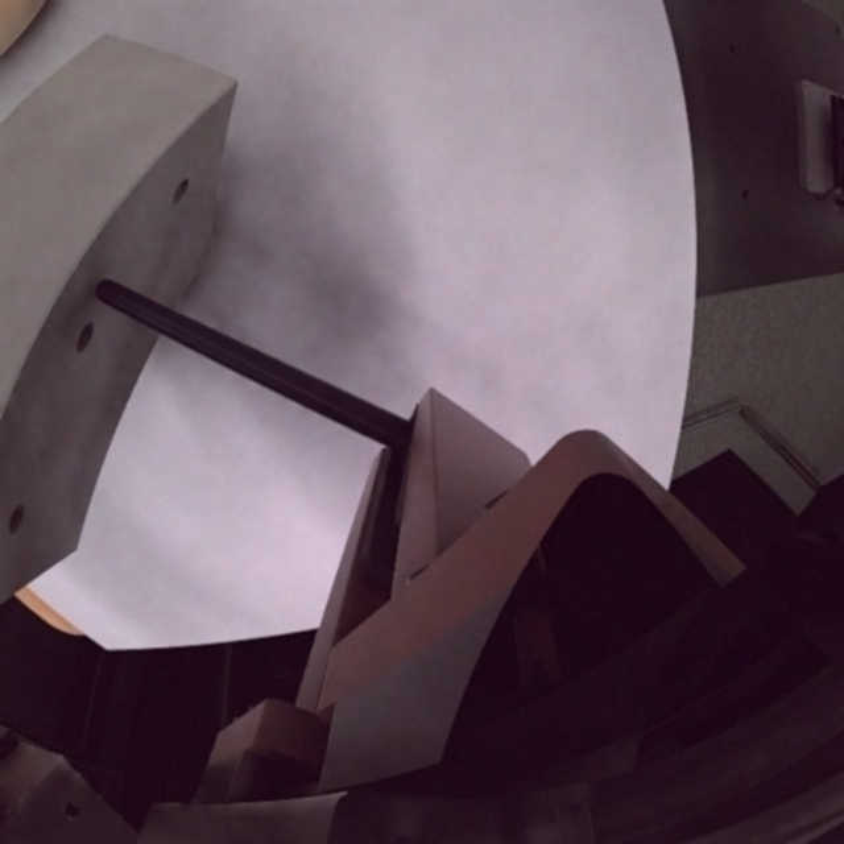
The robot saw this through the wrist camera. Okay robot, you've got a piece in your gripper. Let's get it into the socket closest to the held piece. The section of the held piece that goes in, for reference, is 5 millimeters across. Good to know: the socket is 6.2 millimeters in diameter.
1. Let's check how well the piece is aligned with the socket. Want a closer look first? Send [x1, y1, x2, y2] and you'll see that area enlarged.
[0, 180, 240, 420]
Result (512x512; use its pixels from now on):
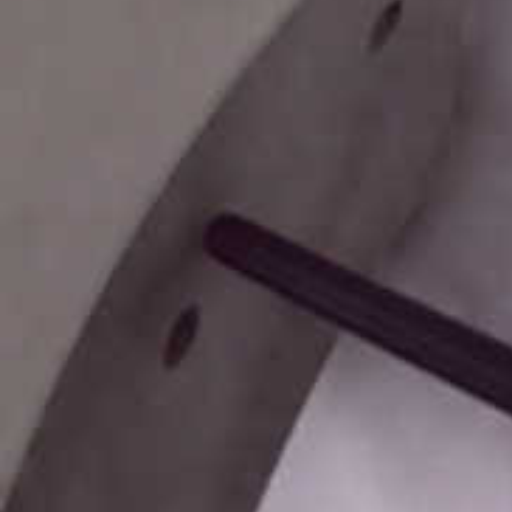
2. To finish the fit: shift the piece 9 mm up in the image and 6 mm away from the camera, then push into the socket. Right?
Not yet. That move goes the wrong way. Swing the piece's rear end 4° towards the camera, pivoting on its leading end. Shift the piece 9 mm down in the image and 6 mm away from the camera. Then slide it straight in.
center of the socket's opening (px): [182, 336]
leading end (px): [207, 228]
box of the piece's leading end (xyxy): [194, 205, 220, 251]
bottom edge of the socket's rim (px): [168, 369]
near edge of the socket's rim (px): [170, 332]
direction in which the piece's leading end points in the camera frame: [-0.79, -0.40, -0.47]
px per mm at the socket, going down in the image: 11.6
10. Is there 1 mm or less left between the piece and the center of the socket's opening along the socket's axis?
yes
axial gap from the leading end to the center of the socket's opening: 0 mm
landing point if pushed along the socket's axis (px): [204, 226]
